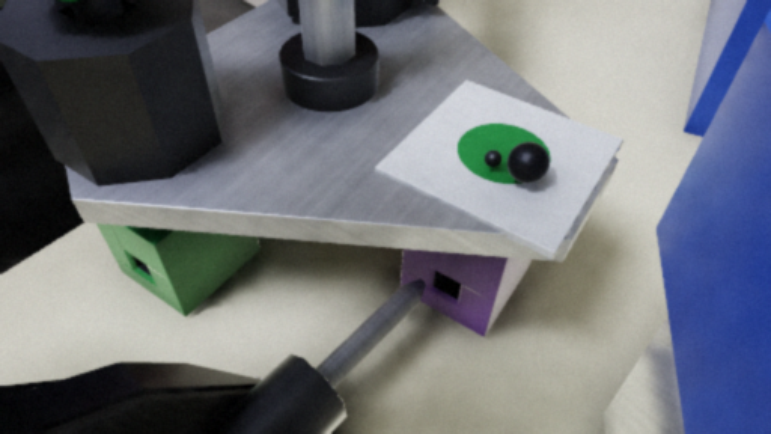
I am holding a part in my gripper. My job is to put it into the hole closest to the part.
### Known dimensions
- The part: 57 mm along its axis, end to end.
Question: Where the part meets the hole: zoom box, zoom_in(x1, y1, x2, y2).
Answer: zoom_in(290, 184, 540, 434)
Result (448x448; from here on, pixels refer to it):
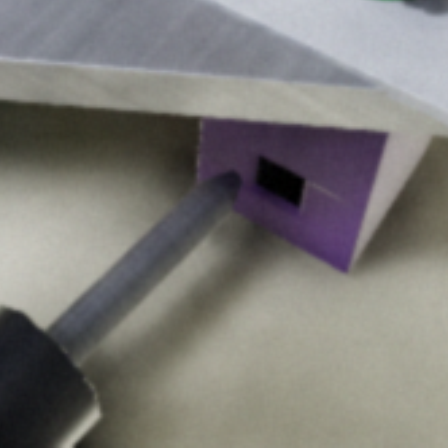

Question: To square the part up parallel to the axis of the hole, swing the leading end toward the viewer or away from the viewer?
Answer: away

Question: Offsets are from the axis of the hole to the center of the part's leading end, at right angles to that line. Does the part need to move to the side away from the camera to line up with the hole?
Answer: Yes

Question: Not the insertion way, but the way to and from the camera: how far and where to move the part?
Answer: 2 mm farther from the camera

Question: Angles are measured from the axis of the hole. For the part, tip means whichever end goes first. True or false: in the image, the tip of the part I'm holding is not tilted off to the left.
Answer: True

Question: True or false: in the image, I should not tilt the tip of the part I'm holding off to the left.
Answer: False
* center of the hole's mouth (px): (277, 184)
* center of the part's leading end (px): (237, 175)
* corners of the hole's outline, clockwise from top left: (256, 155), (303, 179), (297, 211), (253, 188)
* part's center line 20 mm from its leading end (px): (115, 295)
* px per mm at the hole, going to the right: 8.6
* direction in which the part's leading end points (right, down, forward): [0.68, -0.58, 0.46]
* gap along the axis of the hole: 4 mm
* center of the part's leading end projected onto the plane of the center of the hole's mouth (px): (254, 154)
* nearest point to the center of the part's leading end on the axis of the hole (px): (260, 206)
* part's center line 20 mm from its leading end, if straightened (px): (135, 303)
